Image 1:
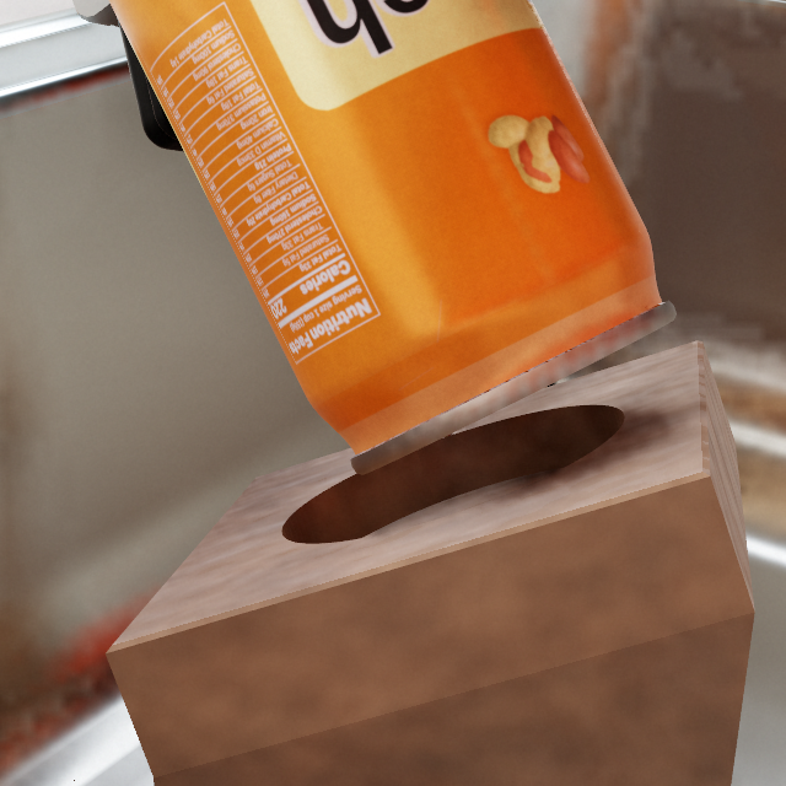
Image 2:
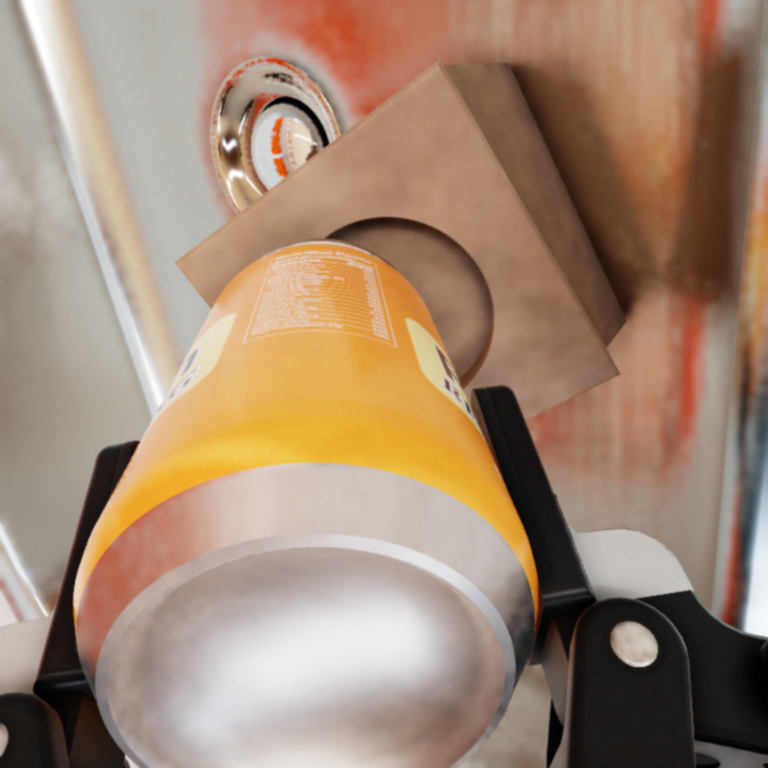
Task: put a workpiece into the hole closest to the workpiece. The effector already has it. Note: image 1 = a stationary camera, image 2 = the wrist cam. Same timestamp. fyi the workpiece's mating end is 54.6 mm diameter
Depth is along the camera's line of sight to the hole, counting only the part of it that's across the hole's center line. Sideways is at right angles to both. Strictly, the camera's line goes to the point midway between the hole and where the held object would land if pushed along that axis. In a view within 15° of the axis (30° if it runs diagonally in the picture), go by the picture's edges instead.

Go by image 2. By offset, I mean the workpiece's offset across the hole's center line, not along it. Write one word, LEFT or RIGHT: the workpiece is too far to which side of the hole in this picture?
LEFT
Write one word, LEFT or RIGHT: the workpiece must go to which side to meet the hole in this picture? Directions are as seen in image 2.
RIGHT
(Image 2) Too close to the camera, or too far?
Too far.
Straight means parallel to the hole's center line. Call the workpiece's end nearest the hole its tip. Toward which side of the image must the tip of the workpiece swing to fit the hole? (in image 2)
Right
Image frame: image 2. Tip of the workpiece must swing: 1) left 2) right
2
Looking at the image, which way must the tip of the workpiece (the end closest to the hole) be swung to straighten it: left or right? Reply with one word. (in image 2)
right
